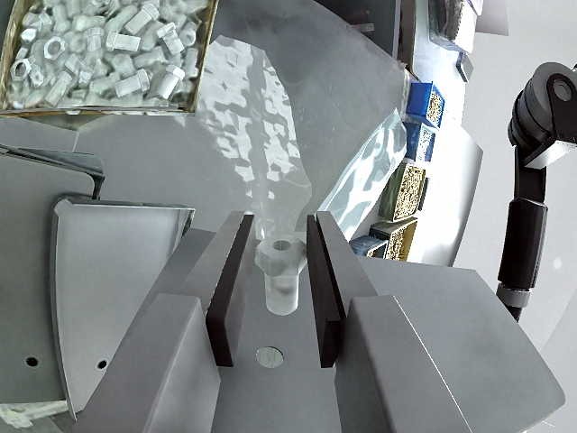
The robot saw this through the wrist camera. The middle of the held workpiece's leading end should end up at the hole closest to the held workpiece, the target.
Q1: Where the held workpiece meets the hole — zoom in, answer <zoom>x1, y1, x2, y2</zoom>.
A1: <zoom>150, 220, 330, 400</zoom>
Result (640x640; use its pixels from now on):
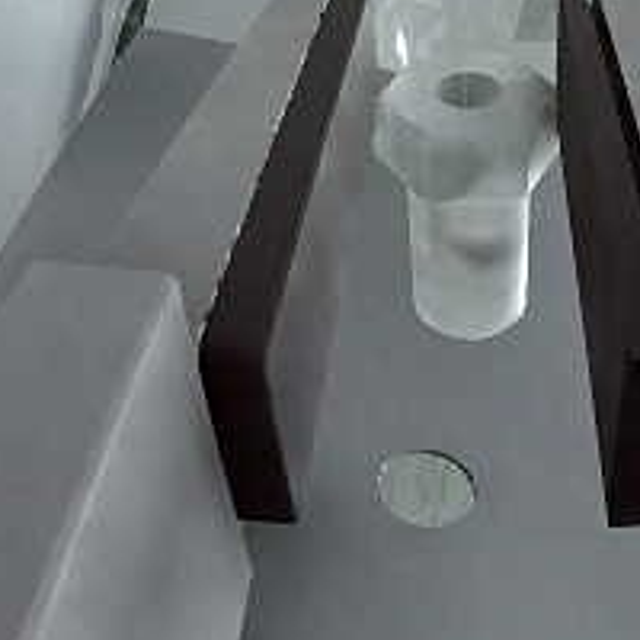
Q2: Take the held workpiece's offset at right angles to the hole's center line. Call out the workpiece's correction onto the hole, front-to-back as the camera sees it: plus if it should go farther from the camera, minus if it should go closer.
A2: -3 mm
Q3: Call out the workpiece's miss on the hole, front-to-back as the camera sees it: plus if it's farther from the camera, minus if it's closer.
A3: +3 mm
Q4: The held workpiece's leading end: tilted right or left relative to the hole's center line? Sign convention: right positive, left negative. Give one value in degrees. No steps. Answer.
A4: 10.0
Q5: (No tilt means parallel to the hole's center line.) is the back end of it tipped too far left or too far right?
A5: left
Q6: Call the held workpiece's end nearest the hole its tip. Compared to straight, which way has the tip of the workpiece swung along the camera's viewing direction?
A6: Away from the camera
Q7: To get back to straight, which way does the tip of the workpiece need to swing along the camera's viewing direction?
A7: Toward the camera
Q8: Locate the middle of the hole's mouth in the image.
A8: (426, 487)
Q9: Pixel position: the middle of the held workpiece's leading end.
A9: (469, 303)
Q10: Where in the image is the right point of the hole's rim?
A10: (474, 499)
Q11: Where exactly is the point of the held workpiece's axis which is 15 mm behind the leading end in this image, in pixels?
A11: (468, 184)
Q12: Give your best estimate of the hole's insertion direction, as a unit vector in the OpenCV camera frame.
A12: [-0.19, 0.89, 0.42]
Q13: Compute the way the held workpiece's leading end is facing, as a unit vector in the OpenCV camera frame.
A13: [-0.01, 0.90, 0.44]
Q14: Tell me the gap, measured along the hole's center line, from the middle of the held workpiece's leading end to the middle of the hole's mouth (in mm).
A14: 28 mm
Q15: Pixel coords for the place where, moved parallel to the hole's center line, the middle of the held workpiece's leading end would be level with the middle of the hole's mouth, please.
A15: (429, 464)
